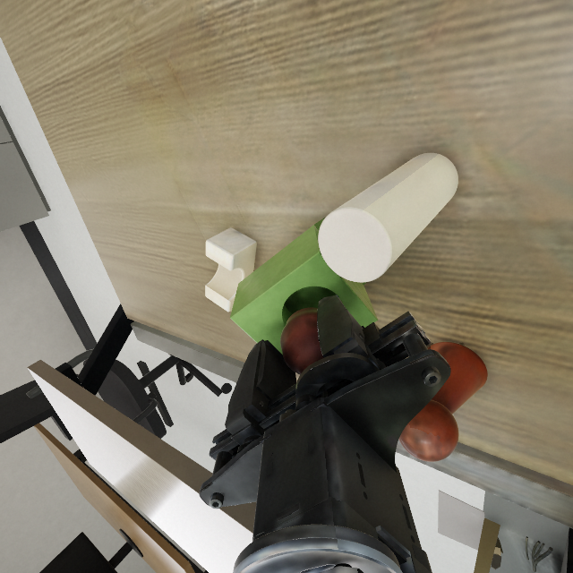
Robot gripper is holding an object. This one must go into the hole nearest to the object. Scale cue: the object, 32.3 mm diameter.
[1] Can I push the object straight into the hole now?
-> Not yet. Tilt the object's back end 4° left and 6° closer to the camera, pivoting on its leading end. Shift the object 2.9 mm right and 6.5 mm closer to the camera. Then push it straight in.
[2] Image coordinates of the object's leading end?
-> (309, 326)
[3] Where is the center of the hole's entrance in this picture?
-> (313, 313)
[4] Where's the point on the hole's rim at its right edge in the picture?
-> (344, 310)
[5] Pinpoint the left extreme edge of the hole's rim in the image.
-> (282, 317)
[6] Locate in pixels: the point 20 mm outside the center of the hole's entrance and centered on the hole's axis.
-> (316, 336)
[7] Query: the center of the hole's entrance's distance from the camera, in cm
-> 19.1 cm
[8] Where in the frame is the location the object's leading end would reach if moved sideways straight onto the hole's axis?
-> (313, 315)
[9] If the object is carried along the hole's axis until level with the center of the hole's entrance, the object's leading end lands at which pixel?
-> (309, 324)
